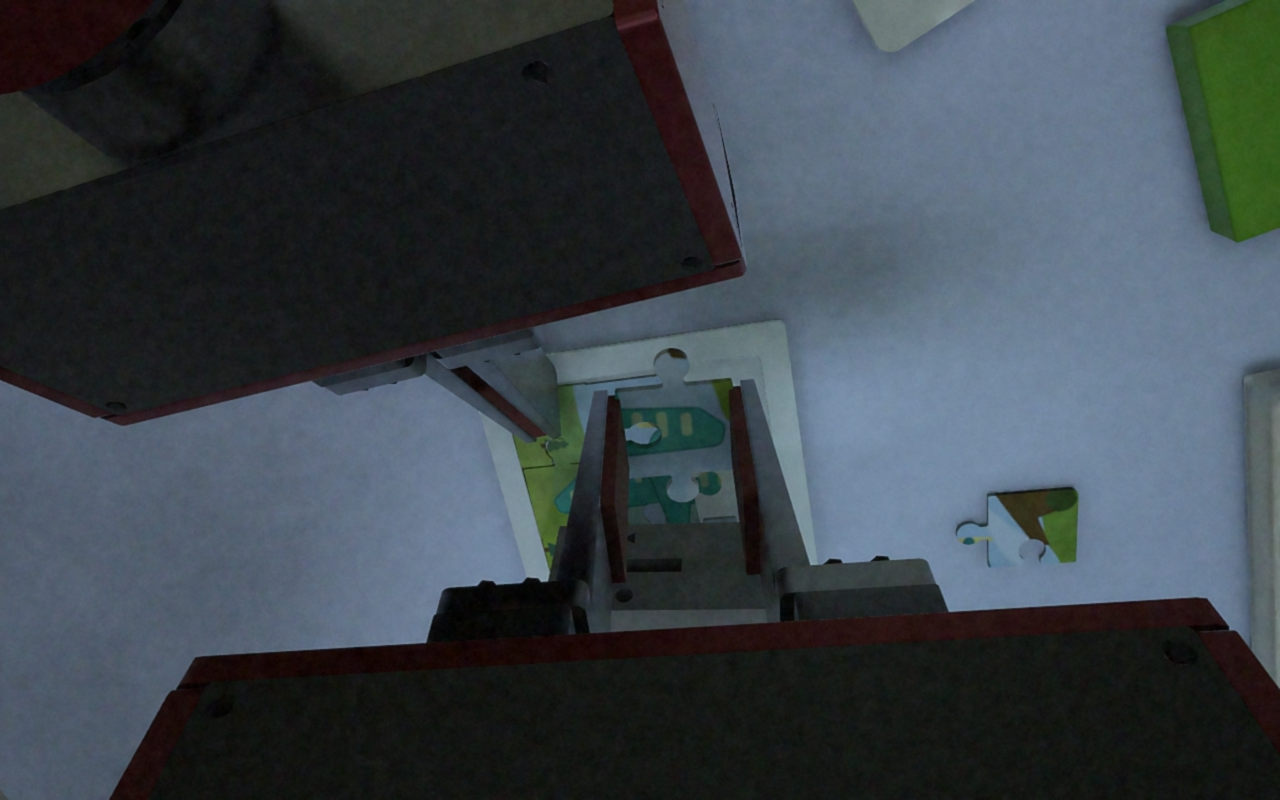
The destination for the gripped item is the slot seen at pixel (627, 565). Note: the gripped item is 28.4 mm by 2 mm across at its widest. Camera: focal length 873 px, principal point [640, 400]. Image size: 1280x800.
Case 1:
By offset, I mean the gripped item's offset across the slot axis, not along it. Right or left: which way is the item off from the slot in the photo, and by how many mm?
Right, 18.3 mm

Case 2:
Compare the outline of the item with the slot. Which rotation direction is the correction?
Clockwise

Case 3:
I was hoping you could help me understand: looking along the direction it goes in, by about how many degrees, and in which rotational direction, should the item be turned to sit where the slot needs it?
6° clockwise

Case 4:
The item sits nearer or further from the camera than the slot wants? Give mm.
Nearer, 3.4 mm.

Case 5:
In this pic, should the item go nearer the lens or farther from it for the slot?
Farther

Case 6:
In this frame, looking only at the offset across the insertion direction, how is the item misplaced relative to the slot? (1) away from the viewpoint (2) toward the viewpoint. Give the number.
2
